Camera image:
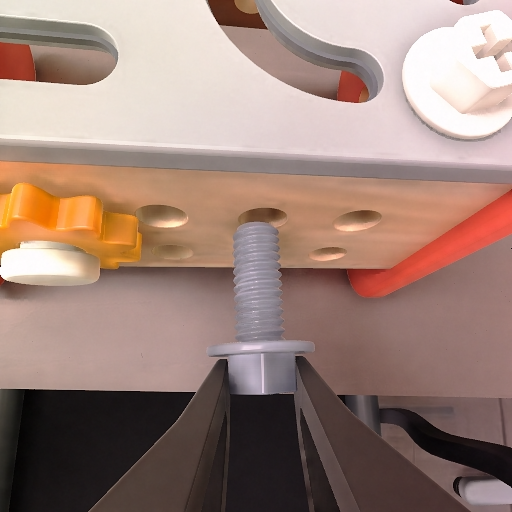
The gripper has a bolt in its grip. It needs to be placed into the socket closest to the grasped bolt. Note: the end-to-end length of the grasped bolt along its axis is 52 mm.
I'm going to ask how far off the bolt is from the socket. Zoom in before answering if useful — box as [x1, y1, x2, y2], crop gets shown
[130, 140, 410, 420]
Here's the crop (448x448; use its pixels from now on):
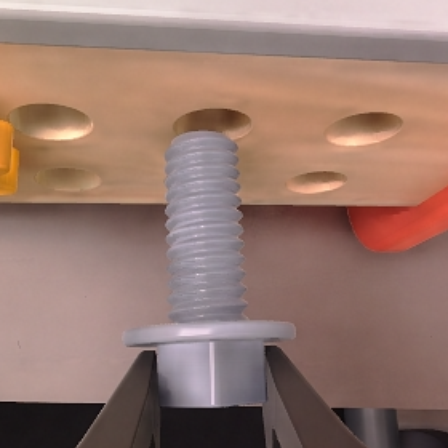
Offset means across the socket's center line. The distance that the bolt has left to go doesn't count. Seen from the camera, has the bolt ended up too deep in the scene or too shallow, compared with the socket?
Too shallow
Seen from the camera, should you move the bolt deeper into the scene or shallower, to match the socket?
Deeper
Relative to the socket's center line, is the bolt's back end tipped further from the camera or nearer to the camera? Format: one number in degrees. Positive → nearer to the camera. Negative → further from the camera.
-2
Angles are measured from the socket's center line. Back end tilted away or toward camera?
away
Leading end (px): (203, 142)
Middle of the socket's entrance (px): (212, 126)
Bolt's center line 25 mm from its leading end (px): (208, 257)
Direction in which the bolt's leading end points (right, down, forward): [-0.04, -0.95, 0.31]
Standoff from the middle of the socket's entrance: 5 mm
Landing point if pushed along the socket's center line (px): (202, 122)
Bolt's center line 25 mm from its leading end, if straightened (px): (207, 256)
